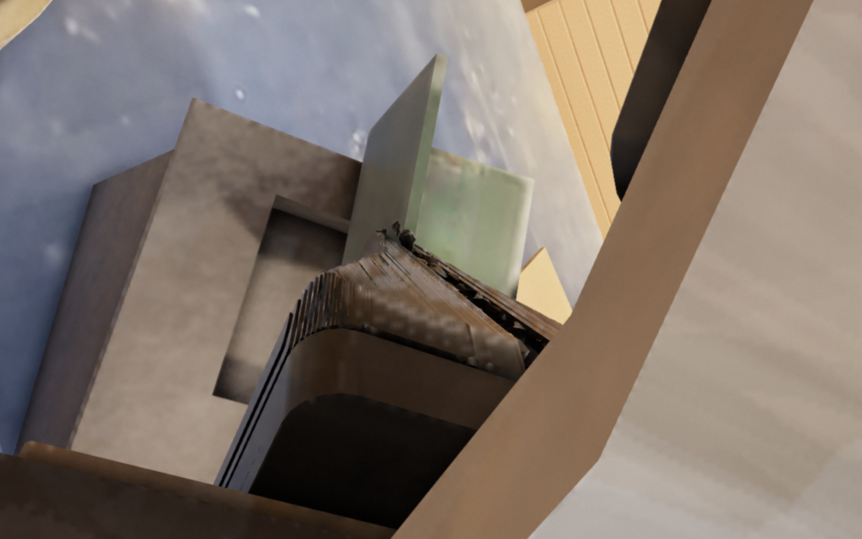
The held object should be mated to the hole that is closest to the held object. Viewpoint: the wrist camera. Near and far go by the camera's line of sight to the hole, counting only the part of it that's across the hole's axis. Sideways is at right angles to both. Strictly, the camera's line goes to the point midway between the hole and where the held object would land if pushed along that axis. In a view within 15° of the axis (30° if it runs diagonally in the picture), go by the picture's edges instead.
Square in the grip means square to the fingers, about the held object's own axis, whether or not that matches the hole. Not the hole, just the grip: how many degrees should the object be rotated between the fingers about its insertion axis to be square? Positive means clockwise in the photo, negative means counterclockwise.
5°
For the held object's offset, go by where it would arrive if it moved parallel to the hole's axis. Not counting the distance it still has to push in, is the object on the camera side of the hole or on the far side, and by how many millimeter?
On the far side, 28.8 mm.
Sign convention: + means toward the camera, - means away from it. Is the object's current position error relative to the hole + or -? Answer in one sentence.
The error is -.
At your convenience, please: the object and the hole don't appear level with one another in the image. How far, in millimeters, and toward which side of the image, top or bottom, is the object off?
Toward the top, 5.7 mm
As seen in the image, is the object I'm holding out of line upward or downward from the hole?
upward
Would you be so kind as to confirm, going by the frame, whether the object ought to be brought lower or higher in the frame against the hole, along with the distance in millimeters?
Lower, 5.7 mm
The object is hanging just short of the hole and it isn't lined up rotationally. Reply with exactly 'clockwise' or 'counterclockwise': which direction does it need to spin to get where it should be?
clockwise
